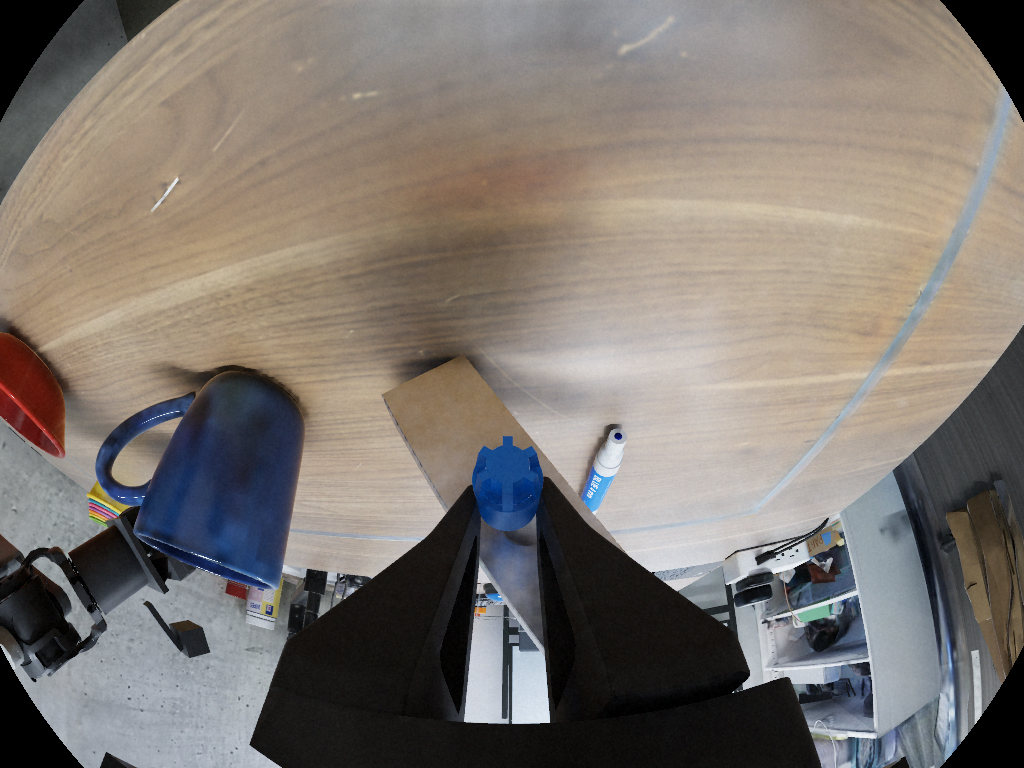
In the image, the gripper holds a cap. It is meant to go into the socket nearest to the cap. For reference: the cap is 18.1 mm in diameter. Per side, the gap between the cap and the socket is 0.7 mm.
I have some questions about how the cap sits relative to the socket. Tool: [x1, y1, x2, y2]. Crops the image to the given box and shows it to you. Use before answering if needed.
[430, 410, 590, 570]
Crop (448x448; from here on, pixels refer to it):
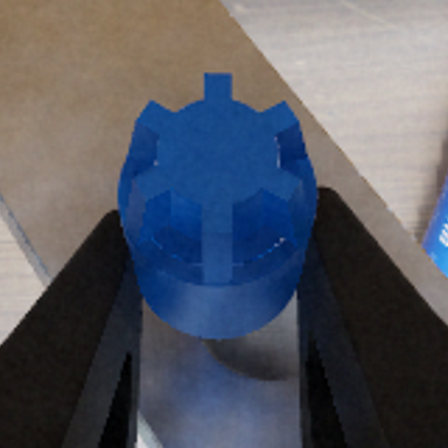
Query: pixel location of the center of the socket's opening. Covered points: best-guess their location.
(271, 305)
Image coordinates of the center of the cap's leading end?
(217, 260)
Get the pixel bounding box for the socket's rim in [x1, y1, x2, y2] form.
[192, 233, 350, 380]
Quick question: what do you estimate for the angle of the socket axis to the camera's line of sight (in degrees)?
19
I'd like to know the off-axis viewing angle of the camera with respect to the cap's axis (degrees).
19
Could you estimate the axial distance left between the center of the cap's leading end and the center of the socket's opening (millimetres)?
20
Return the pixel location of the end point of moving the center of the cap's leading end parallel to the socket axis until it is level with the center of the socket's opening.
(220, 319)
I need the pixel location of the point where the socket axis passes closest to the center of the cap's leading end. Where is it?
(276, 244)
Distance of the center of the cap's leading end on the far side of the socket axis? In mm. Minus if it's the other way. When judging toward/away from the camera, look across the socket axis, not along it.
-2
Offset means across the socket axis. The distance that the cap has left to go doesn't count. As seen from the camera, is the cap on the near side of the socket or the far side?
near
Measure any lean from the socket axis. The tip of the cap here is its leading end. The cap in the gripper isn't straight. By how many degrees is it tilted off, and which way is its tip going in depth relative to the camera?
3°, tip away from the camera
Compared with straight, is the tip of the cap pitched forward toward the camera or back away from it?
The tip is pitched back away from the camera.
